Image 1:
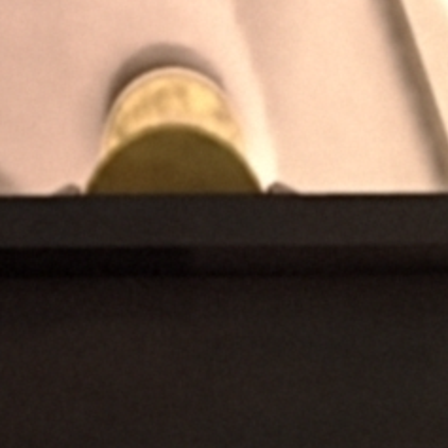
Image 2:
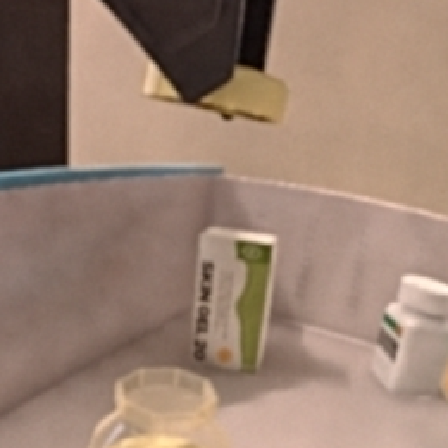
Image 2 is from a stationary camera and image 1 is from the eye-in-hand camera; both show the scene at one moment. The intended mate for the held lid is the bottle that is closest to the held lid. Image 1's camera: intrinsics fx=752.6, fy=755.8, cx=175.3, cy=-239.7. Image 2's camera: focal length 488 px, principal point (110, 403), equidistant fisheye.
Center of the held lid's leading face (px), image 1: (173, 227)
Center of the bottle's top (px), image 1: (176, 171)
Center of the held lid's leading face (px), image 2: (212, 108)
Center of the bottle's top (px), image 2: (166, 390)

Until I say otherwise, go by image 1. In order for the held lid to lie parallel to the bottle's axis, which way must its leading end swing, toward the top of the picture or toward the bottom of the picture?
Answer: Up

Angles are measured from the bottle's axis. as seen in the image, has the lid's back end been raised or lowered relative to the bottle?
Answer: it's been raised.
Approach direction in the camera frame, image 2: [-0.01, 0.87, 0.50]
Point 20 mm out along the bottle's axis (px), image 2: (171, 327)
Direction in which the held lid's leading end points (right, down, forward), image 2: [-0.14, 0.83, 0.54]
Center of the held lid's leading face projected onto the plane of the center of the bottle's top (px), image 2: (191, 391)
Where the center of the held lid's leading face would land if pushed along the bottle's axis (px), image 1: (167, 144)
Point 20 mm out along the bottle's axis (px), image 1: (178, 188)
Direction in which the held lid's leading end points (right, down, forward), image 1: [-0.02, 0.42, 0.91]

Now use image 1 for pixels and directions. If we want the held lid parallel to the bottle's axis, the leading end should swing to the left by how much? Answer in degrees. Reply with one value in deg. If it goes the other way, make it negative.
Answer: 0

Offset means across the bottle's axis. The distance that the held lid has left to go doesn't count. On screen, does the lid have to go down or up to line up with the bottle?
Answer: Down

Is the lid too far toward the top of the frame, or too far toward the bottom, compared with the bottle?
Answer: Too far toward the top
